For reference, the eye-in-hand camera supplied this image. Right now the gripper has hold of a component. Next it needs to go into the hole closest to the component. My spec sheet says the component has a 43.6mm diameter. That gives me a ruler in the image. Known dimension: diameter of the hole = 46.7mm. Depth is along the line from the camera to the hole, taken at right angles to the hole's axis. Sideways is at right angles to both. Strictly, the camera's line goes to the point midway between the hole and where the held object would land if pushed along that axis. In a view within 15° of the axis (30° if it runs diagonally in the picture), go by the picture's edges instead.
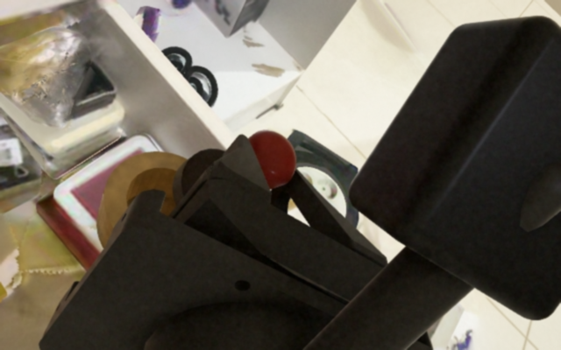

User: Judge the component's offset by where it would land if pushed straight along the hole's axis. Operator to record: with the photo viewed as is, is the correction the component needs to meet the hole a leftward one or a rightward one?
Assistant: Leftward
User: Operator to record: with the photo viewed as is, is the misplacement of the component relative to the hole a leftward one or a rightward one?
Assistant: Rightward
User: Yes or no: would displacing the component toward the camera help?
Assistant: No
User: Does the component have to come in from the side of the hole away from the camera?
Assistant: No
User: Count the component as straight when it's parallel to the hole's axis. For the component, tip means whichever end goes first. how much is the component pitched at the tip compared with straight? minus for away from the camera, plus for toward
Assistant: -6.2°
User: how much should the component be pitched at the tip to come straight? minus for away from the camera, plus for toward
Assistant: +6.2°
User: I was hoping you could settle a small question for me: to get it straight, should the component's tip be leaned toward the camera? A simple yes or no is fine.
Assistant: Yes
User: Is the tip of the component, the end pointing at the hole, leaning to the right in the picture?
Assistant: No
